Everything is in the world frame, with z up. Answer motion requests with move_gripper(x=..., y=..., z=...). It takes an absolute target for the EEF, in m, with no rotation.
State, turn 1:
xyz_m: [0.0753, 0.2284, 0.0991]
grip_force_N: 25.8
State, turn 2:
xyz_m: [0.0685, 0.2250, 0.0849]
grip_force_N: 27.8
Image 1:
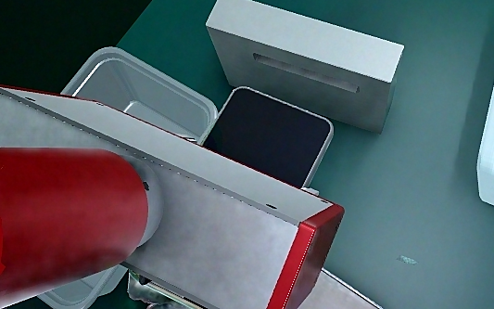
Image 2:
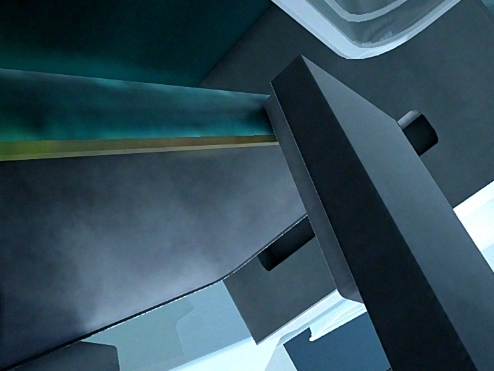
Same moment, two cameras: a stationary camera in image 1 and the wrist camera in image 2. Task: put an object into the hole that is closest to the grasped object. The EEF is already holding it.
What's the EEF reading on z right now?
0.0849
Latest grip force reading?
27.8 N
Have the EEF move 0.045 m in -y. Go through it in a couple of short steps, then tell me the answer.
Now at [0.0685, 0.2250, 0.0849]
Move by [0.0000, -0.0450, 0.0000]
x: 0.0685 + 0.0000 = 0.0685
y: 0.2250 - 0.0450 = 0.1800
z: 0.0849 + 0.0000 = 0.0849
Answer: move_gripper(x=0.0685, y=0.1800, z=0.0849)
